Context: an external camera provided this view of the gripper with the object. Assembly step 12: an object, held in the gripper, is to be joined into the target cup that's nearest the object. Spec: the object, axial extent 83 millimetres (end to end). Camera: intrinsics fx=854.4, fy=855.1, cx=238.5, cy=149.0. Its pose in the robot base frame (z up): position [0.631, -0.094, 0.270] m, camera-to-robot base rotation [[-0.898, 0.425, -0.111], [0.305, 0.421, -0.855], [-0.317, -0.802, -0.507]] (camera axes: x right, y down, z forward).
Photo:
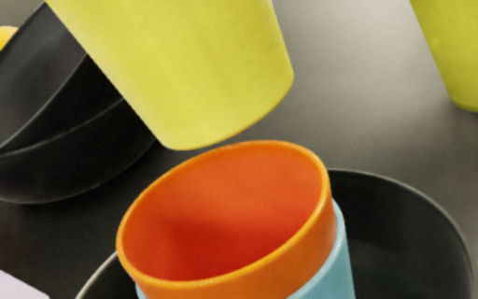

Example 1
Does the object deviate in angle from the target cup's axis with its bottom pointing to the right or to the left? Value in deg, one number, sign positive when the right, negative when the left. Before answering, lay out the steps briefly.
Bottom at (227, 107)
30 mm back along its center line: (189, 38)
If it were straight, that would be at (199, 37)
The difference has a component of 9.3 px to the left
At about 2.84 px/mm, that's 9.3 / 2.84 = 3.3 mm
Its upper end leans asin(3.3 / 30) = 6° that way, so its bottom points to the right
Answer: 6
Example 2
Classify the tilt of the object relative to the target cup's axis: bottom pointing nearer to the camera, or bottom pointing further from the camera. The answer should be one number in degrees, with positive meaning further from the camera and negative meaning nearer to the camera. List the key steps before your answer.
If it were straight, the object would be seen about 62° from end-on
It's seen about 68° from end-on
Its upper end leans 68 - 62 = 6° further from the camera, so its bottom points nearer to the camera
Answer: -6
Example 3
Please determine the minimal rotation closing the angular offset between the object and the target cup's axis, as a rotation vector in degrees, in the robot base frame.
[-7, -6, 0]
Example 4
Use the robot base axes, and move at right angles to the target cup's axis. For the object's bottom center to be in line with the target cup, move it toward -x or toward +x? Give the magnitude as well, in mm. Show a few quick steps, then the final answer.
Move to the right ≈ -15.7 mm, along [-0.99, 0.11, 0.00]
Move further from the camera ≈ -31.1 mm, along [-0.11, -0.99, 0.00]
x: -15.7 × -0.99 + -31.1 × -0.11 = 19.0 mm
Answer: +x, 19.0 mm
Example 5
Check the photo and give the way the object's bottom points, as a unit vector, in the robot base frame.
[-0.10, 0.12, -0.99]
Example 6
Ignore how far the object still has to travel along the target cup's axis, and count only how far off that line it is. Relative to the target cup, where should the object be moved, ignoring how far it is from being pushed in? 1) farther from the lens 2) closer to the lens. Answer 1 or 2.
2
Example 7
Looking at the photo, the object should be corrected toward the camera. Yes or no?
Yes
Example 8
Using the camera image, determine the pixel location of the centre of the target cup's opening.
(219, 205)
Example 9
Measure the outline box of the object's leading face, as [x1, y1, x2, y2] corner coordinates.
[161, 66, 295, 152]
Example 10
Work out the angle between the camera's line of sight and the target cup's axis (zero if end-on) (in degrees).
57°
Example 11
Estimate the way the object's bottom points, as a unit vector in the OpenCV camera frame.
[0.44, 0.80, 0.41]
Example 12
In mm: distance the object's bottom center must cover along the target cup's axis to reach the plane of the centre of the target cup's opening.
17.9 mm
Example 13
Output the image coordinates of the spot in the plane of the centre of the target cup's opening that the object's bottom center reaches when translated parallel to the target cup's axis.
(242, 147)
